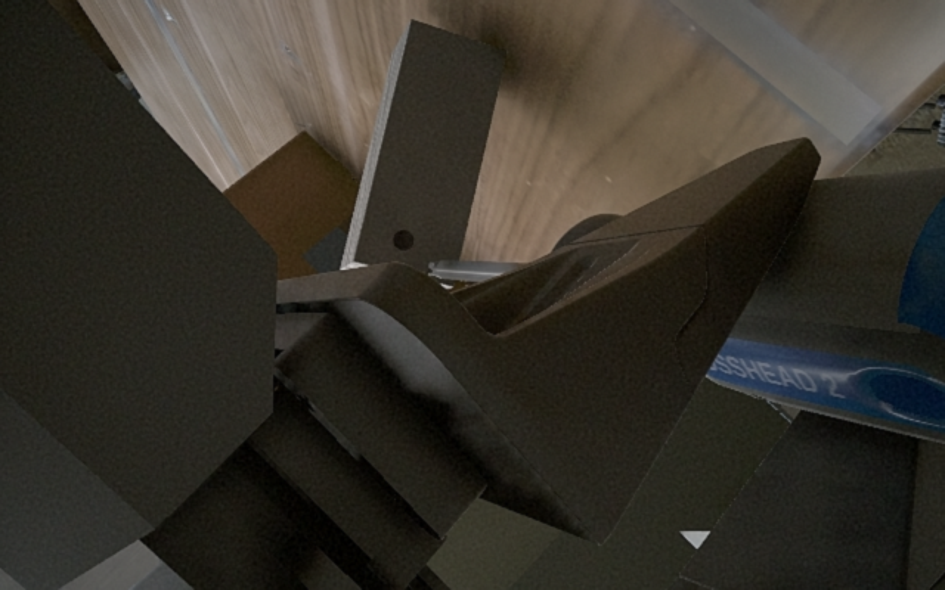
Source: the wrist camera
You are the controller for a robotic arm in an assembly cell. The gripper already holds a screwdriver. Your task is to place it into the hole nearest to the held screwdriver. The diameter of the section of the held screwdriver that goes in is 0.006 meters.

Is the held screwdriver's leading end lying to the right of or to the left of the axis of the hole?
right

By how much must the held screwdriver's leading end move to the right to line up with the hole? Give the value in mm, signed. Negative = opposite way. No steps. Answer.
-8.0

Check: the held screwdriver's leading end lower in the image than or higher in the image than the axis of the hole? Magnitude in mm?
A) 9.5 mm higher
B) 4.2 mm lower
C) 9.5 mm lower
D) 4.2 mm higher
C

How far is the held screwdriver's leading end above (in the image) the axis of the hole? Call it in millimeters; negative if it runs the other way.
-9.5

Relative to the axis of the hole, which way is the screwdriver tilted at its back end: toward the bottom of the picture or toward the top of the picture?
down

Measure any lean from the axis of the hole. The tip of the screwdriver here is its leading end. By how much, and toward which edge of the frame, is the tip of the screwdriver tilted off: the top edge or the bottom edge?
5° toward the top edge

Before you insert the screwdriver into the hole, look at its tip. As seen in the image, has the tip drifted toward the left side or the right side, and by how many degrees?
The left side, 7 degrees

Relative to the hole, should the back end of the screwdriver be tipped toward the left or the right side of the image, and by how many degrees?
Toward the left side, 7 degrees
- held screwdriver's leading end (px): (430, 268)
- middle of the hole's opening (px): (403, 240)
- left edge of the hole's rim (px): (393, 239)
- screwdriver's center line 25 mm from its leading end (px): (458, 270)
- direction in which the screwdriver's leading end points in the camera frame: [-0.38, -0.05, 0.92]
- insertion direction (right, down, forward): [-0.26, 0.04, 0.96]

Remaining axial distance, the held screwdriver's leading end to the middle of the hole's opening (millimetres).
Can't tell exactly when looking along the axis: probably 2 to 31 mm. A look from the side would settle it.
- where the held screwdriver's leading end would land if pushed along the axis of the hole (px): (427, 269)
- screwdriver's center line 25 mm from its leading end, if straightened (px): (448, 262)
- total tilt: 9 degrees
